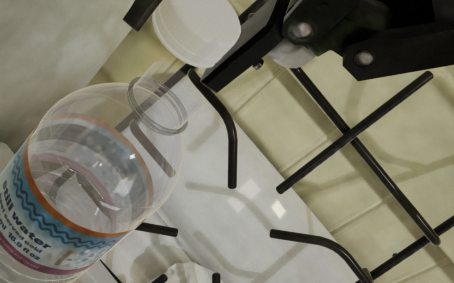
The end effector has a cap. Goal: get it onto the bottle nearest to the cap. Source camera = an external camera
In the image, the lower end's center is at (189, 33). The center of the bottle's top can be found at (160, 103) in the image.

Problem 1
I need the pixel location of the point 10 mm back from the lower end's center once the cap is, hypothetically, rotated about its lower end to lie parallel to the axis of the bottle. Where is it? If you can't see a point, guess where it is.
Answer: (207, 13)

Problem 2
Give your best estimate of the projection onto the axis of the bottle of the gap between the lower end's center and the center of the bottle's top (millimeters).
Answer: 30.8 mm

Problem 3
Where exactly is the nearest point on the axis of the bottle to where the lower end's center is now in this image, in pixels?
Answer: (211, 50)

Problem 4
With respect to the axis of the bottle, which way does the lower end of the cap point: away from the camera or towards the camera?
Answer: away

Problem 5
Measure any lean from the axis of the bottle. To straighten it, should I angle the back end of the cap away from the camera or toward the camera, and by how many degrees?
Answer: Away from the camera, 15.5 degrees

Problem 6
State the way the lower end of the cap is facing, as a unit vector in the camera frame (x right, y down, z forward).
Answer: [-0.58, 0.45, 0.68]

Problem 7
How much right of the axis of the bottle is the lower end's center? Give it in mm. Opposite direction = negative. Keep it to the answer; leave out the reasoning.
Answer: -9.5

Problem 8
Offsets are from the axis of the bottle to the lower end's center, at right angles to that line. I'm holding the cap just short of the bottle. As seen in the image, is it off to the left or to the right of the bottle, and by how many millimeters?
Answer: To the left, 9.5 mm

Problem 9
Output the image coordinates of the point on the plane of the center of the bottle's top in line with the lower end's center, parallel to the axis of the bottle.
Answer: (139, 90)

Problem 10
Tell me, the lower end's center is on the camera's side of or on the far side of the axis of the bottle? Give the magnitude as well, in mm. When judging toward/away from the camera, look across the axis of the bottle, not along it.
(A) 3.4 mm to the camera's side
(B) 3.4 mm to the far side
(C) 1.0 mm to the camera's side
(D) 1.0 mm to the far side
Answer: A

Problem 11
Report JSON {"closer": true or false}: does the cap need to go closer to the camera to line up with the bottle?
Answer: {"closer": false}

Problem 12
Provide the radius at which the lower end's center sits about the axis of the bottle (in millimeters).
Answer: 10.1 mm
